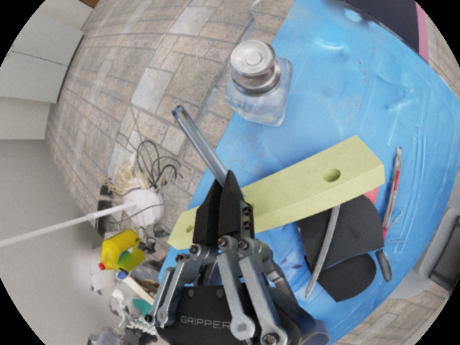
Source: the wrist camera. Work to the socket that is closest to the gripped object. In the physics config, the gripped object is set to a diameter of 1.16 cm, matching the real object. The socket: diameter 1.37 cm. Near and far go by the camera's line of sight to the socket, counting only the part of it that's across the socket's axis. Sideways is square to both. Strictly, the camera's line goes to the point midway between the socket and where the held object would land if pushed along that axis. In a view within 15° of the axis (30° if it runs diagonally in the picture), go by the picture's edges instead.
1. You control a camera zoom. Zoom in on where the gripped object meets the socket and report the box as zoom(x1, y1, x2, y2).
zoom(200, 140, 300, 240)
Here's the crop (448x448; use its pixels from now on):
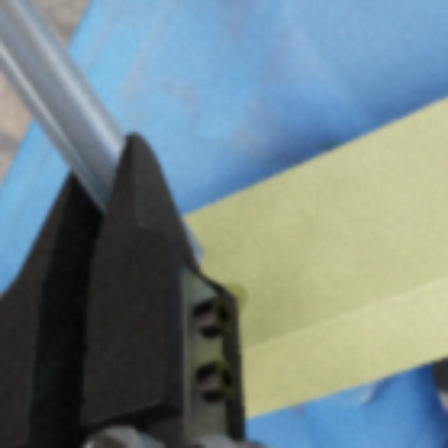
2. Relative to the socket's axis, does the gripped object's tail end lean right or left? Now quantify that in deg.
right, 5°
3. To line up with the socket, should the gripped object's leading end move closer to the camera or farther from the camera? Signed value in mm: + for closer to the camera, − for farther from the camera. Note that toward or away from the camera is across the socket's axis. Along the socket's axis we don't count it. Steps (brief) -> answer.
Leading end at x=178, y=266, socket at x=215, y=310
Gap along the axis ≈ 10.5 mm
Pushed straight in, it lands at x=207, y=300
Its miss has a component of 12.3 px farther from the camera
Scale that way ≈ 2.95 px/mm
Offset = 12.3 / 2.95 = 4.2 mm
Answer: 4.2
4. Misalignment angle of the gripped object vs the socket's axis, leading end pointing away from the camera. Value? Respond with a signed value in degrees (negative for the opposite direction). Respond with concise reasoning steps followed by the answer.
If it were straight, the gripped object would be seen about 59° from end-on
It's seen about 66° from end-on
Its tail end leans 66 - 59 = 7° farther from the camera, so its leading end points closer to the camera
Answer: -7
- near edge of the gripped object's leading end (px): x=187, y=276
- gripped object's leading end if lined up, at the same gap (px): x=185, y=275
